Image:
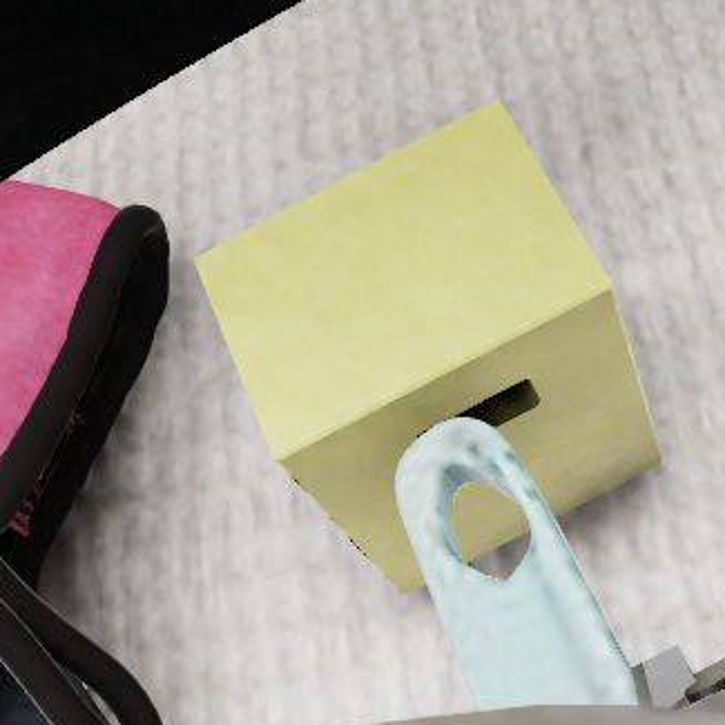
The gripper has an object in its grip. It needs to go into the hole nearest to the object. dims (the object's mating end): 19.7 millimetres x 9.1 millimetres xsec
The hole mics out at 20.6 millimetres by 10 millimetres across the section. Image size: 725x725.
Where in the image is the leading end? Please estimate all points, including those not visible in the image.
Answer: (440, 436)

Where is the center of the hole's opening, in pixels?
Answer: (478, 420)

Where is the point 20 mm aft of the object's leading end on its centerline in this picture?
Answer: (493, 548)

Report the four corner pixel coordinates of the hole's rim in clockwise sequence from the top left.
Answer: (411, 437), (529, 376), (542, 404), (428, 462)

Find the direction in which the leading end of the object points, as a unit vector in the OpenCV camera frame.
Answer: [-0.37, -0.81, 0.46]

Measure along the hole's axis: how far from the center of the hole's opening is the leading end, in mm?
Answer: 6.3 mm

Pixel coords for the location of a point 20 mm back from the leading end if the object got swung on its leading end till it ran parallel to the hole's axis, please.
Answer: (495, 548)

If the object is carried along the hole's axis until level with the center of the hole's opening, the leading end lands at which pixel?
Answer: (424, 403)

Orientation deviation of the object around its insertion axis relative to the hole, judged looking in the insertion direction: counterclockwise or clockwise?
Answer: counterclockwise

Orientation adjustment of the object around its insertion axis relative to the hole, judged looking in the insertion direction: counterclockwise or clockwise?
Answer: clockwise

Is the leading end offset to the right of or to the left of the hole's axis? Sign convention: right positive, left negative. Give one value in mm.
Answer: -6.2

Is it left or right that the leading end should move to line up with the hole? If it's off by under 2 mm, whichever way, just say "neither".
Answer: right

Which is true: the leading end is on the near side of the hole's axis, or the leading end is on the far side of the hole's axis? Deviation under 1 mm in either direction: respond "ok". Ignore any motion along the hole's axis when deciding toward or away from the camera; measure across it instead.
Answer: near side

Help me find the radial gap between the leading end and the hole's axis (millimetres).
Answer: 13.9
